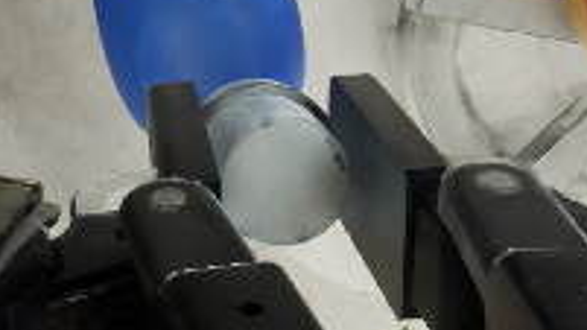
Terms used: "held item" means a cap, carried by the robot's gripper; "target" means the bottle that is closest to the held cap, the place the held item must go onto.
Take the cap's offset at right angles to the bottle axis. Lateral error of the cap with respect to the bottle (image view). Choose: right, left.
Right

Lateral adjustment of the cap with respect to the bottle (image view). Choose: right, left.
Left

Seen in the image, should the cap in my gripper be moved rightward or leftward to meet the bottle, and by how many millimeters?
Leftward, 4 mm

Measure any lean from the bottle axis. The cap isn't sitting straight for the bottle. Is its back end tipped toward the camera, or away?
Toward

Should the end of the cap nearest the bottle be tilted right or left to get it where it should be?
right

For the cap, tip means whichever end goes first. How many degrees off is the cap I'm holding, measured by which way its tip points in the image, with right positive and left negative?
-7°

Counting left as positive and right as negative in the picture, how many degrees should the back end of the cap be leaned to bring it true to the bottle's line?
7°
